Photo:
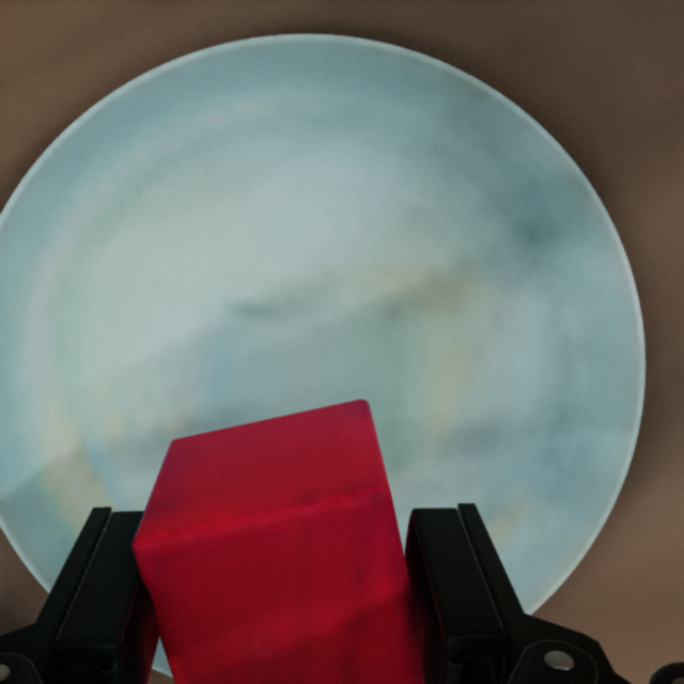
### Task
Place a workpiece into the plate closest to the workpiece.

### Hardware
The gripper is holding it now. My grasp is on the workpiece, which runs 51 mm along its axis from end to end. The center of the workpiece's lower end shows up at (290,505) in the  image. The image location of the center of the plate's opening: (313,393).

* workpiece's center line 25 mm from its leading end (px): (289,557)
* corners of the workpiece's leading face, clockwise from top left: (168,438), (367,395), (404,568), (218,608)
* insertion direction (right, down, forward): [-0.07, -0.18, 0.98]

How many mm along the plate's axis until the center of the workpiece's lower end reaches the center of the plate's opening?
Hard to tell when looking along the axis: probably 0 to 21 mm. A look from the side would help.
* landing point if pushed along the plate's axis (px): (289,482)

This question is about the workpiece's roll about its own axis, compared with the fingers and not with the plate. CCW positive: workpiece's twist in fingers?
+13°

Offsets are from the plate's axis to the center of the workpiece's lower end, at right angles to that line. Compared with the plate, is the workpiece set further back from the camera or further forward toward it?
Further back

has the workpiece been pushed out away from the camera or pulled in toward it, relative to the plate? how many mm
pushed out away from the camera, 24 mm

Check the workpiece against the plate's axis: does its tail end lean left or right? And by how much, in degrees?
1° left

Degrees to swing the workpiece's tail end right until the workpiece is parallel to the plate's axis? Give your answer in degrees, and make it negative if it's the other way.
1

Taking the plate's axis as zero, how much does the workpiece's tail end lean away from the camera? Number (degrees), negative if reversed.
5

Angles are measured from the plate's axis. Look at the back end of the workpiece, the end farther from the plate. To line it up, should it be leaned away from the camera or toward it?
Toward it

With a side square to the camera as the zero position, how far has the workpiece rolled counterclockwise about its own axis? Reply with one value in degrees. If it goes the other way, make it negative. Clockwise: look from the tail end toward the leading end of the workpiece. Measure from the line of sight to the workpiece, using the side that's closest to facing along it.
14

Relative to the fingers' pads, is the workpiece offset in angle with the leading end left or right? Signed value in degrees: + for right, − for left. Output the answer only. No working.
0
